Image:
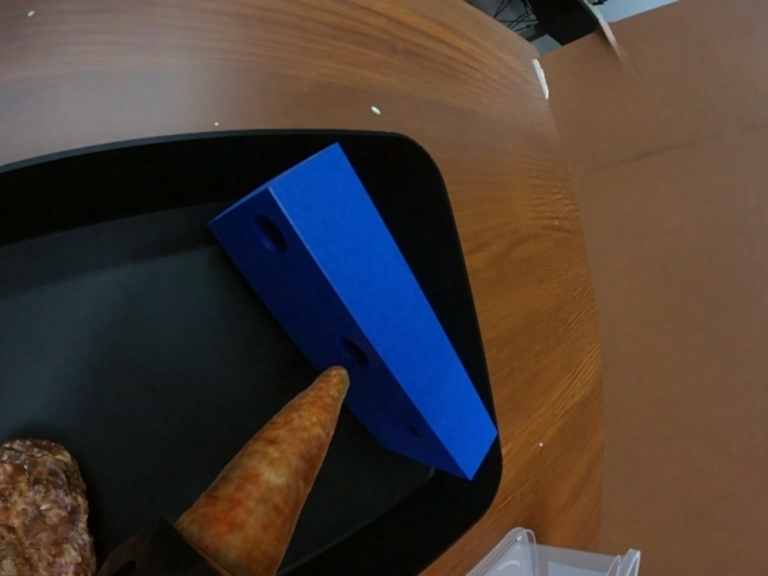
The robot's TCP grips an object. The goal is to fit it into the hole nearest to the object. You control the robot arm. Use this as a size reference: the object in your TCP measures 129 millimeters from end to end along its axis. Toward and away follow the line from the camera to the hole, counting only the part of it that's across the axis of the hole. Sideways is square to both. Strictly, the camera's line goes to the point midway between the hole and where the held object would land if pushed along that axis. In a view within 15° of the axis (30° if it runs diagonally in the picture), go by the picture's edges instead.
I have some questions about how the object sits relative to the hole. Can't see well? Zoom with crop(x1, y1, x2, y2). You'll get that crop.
crop(240, 280, 420, 460)
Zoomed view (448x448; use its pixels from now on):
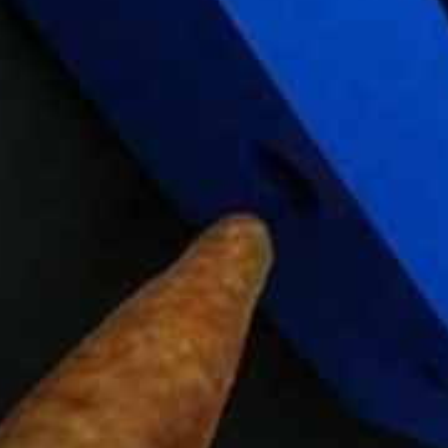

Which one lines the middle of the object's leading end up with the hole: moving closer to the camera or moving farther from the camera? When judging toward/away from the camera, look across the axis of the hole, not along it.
Closer

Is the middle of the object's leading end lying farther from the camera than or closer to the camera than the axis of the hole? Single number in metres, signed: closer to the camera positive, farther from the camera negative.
-0.007

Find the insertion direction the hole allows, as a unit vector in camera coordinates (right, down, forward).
[0.57, -0.63, 0.53]

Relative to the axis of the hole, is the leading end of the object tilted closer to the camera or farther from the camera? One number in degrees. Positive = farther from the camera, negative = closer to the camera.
27

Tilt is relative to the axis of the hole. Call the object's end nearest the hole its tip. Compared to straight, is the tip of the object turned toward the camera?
No

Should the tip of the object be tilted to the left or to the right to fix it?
The tip should be tilted to the right.

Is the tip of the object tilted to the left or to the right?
The tip is tilted to the left.

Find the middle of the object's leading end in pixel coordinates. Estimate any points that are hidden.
(253, 223)

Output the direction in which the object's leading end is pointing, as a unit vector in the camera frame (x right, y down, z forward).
[0.29, -0.43, 0.86]

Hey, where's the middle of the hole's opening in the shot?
(278, 179)
